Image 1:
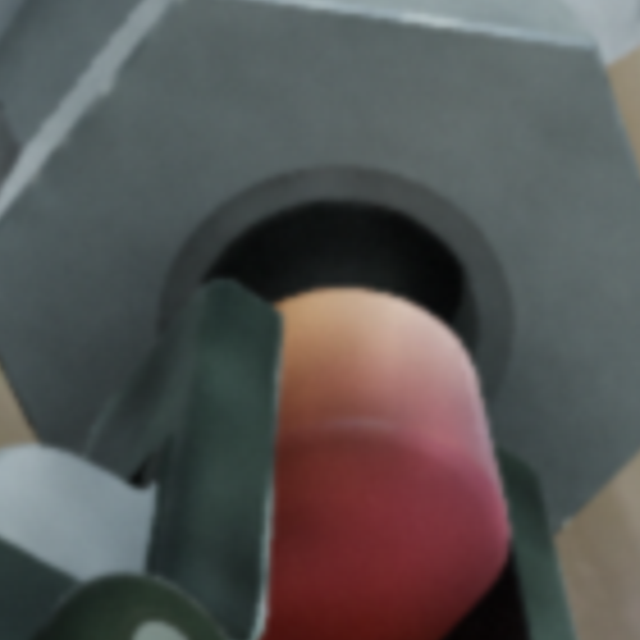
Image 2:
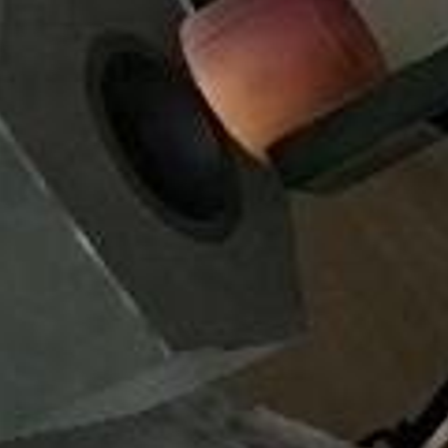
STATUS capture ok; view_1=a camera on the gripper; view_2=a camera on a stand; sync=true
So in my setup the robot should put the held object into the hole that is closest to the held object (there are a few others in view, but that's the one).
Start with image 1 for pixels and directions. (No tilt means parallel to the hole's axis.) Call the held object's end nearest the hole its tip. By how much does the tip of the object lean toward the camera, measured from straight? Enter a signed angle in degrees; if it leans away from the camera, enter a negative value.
5°
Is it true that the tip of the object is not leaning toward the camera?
No
